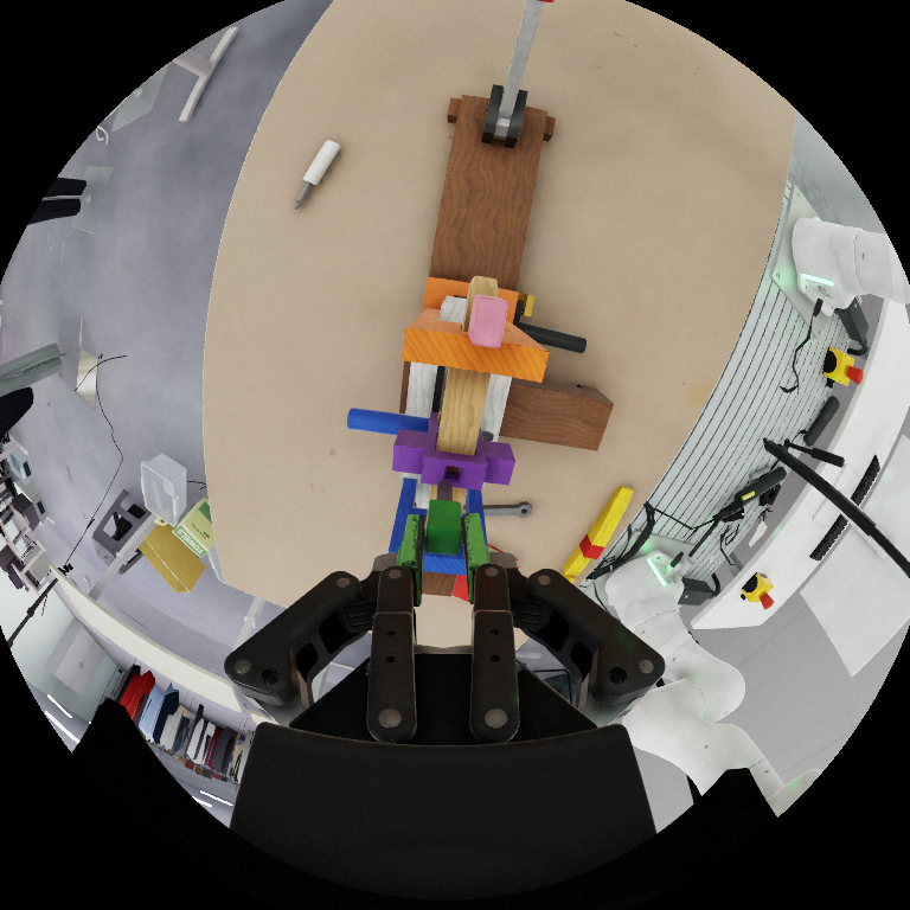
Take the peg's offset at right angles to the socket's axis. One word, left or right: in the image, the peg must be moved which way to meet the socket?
right
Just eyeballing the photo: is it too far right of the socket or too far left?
It's too far left.
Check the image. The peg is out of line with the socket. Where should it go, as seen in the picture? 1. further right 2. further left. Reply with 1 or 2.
1
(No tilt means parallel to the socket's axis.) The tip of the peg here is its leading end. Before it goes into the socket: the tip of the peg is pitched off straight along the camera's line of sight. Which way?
Away from the lens
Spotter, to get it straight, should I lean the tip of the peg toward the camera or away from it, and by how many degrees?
Toward the camera, 5°
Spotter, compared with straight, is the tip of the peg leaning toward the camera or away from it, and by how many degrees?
Away from the camera, 5°
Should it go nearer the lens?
Yes
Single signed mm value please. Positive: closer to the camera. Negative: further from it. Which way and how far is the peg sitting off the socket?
-7
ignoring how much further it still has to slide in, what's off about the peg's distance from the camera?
it's too far
